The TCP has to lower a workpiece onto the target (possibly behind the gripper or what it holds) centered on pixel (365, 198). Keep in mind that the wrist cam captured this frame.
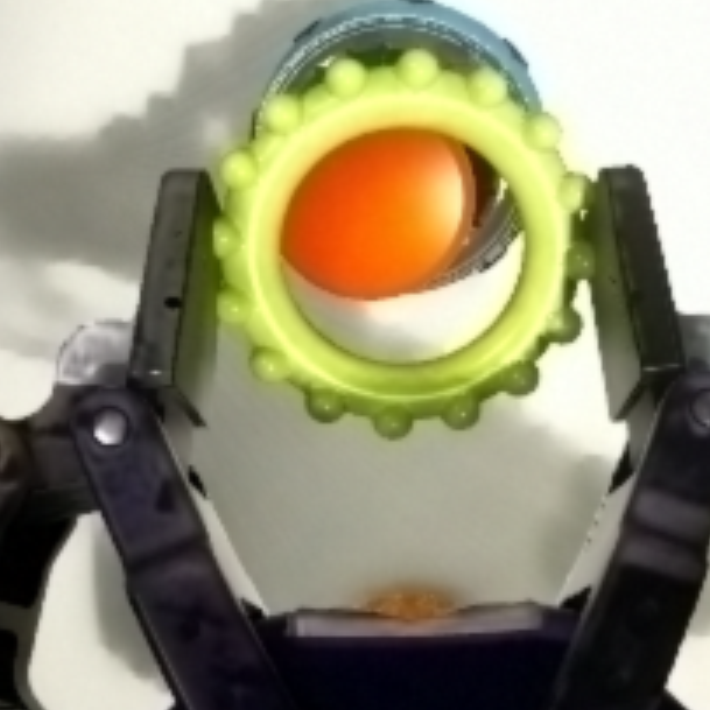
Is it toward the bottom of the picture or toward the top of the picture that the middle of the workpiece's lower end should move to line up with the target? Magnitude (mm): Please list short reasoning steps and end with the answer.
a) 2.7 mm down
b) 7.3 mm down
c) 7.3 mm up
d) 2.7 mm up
Leading end at (401, 241), target at (365, 198)
Gap along the axis ≈ 3.6 mm
Pushed straight on, it lands at (402, 237)
Its miss has a component of 38.8 px toward the bottom of the picture
Scale that way ≈ 5.35 px/mm
Offset = 38.8 / 5.35 = 7.3 mm
Answer: c
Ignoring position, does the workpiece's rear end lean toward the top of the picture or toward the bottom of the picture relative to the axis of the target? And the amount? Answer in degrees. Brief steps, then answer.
Leading end at (401, 241)
10 mm back along its center line: (403, 252)
If it were straight, that would be at (398, 252)
The difference has a component of 0.8 px toward the top of the picture
At about 5.79 px/mm, that's 0.8 / 5.79 = 0.1 mm
Its rear end leans asin(0.1 / 10) = 1° that way, so its leading end points toward the bottom of the picture
Answer: up, 1°
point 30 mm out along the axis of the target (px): (345, 227)
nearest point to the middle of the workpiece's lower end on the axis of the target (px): (363, 201)
